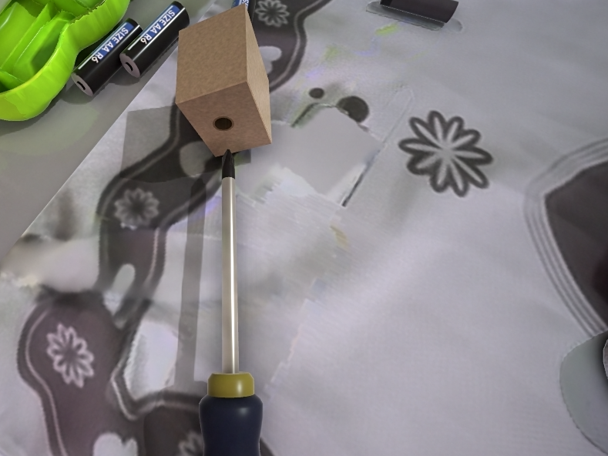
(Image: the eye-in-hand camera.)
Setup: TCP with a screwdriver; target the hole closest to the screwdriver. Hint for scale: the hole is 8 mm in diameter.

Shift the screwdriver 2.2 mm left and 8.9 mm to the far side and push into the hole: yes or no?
No. That move goes the wrong way. Swing the screwdriver's back end 3° to the far side, pivoting on its leading end. Move the screwdriver 2.2 mm left and 8.9 mm to the near side. Then guide it straight in.
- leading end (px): (228, 150)
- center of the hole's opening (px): (223, 123)
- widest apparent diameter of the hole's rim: 17 px
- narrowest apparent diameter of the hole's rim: 12 px
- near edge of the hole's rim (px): (223, 117)
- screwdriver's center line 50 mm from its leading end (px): (229, 248)
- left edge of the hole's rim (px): (214, 123)
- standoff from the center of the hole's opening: 7.4 mm
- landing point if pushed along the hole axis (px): (228, 136)
